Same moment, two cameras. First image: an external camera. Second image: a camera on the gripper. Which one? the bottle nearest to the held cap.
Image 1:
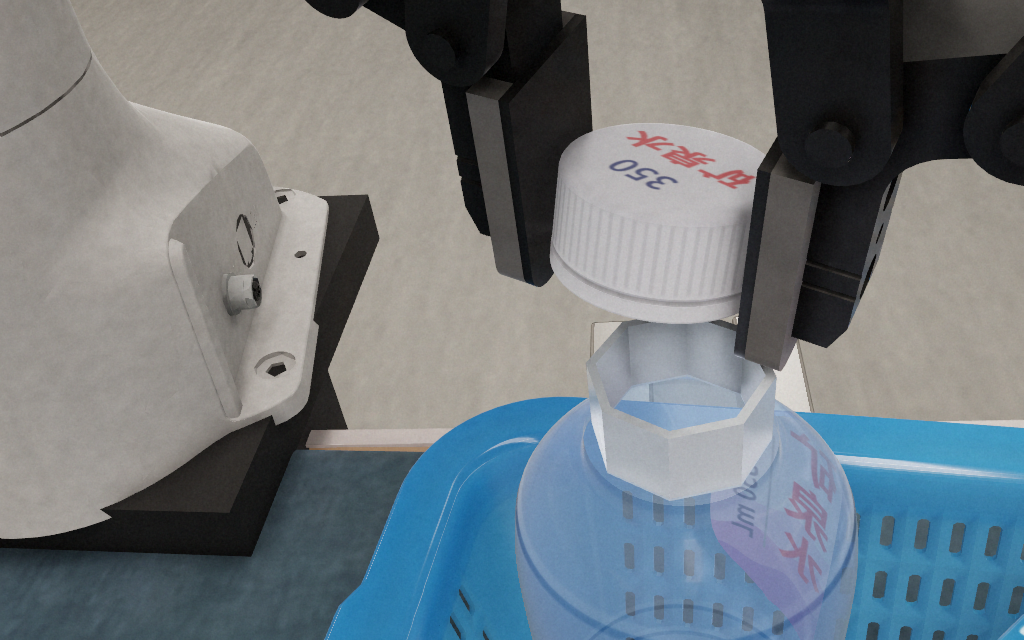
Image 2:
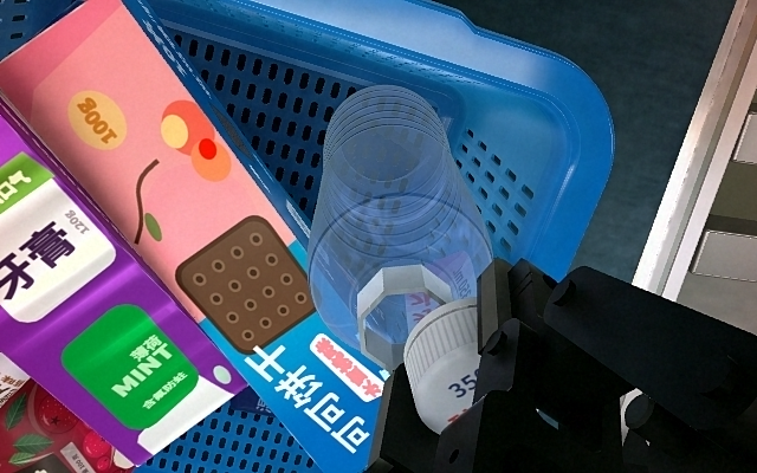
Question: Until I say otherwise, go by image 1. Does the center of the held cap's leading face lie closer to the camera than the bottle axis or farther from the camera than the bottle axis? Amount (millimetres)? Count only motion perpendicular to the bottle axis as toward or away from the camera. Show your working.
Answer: Image 1: leading end at [657, 265], bottle at [678, 369]
Image 2: leading end at [468, 347], bottle at [408, 331]
Let g be the gap along the axis, d the offset away from image 1's camera, and s the offset to the right in image 1
s ≈ -2.7 mm
In image 1 it looks 15.9 mm out along the axis: 0.72 g + 0.69 d + 0.01 s = 15.9
In image 2 it looks 14.5 mm across the axis (right is positive): 0.96 d - 0.29 s = 14.5
Solving: g = 8.4 mm, d = 14.3 mm
Answer: farther, 14.3 mm
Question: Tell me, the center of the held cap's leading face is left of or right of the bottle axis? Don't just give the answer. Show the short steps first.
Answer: Leading end at [657, 265], bottle at [678, 369]
Gap along the axis ≈ 8.3 mm
Pushed straight on, it lands at [658, 306]
Its miss has a component of 17.8 px left
Scale that way ≈ 6.64 px/mm
Offset = 17.8 / 6.64 = 2.7 mm
Answer: left
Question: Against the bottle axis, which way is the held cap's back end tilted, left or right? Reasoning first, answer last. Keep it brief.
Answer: Leading end at [657, 265]
10 mm back along its center line: [665, 206]
If it were straight, that would be at [655, 210]
The difference has a component of 10.8 px right
At about 6.9 px/mm, that's 10.8 / 6.9 = 1.6 mm
Its back end leans asin(1.6 / 10) = 9° that way, so its leading end points left
Answer: right
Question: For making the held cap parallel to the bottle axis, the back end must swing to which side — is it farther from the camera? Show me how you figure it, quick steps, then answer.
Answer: Leading end at [657, 265]
10 mm back along its center line: [665, 206]
If it were straight, that would be at [655, 210]
The difference has a component of 5.1 px farther from the camera
At about 3.85 px/mm, that's 5.1 / 3.85 = 1.3 mm
Its back end leans asin(1.3 / 10) = 7° that way, so its leading end points closer to the camera
Answer: no
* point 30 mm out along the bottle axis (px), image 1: [674, 197]
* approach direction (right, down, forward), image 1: [0.13, 0.76, 0.64]
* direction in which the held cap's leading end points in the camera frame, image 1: [-0.05, 0.83, 0.55]
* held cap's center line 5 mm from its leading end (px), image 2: [472, 361]
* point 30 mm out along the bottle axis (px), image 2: [416, 400]
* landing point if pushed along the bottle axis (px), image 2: [463, 330]
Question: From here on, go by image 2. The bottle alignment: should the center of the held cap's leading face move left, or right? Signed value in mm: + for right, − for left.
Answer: -14.4
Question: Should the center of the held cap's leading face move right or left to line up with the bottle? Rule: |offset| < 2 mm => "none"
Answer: left
